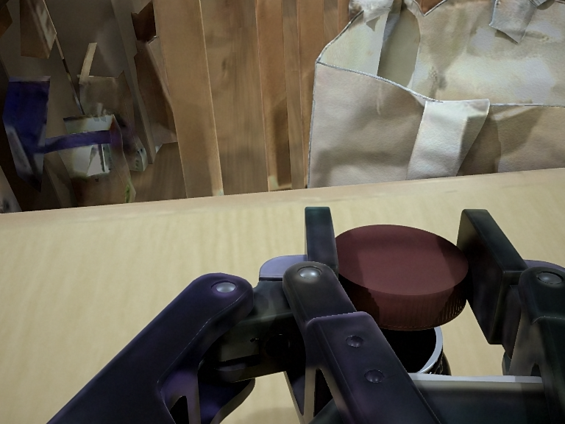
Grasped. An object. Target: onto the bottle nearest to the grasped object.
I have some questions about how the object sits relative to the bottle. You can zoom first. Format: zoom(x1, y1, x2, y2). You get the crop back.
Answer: zoom(290, 174, 540, 424)
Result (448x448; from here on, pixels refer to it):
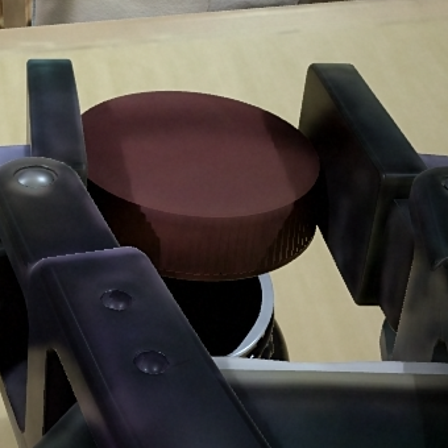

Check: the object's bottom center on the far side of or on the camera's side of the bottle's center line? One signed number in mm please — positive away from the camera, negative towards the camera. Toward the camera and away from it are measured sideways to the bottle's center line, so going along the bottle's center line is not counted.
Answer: -3

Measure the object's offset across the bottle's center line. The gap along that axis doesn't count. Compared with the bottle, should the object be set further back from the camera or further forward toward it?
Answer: Further back

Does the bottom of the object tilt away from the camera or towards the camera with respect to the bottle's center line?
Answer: Towards

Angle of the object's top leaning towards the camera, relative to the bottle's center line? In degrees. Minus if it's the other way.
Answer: -16
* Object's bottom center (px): (184, 202)
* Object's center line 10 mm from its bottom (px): (190, 150)
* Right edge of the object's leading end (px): (316, 220)
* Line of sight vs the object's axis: 57 degrees
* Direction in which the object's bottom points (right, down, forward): [-0.01, 0.90, 0.43]
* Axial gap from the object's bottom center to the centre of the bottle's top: 26 mm
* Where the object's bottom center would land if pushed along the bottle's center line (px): (173, 296)
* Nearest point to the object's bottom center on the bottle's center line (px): (187, 190)
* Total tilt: 16 degrees
